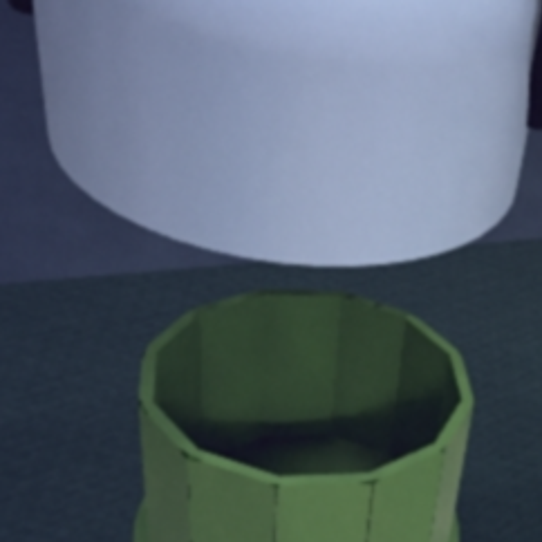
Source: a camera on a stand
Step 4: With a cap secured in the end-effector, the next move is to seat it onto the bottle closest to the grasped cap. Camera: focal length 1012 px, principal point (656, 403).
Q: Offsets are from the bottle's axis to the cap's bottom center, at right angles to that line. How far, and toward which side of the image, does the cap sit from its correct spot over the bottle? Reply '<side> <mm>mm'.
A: left 2.5mm

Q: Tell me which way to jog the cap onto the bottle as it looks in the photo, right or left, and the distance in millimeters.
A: Right, 2.5 millimeters

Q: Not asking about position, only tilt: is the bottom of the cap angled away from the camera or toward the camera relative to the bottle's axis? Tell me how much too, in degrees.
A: Away, 1°
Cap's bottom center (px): (300, 145)
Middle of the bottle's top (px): (313, 376)
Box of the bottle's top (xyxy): [138, 288, 474, 486]
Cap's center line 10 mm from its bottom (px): (304, 48)
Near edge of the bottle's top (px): (310, 488)
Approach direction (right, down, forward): [-0.24, 0.77, 0.59]
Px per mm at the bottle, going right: 8.9
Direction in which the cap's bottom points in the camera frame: [-0.25, 0.76, 0.61]
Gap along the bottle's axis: 29.6 mm
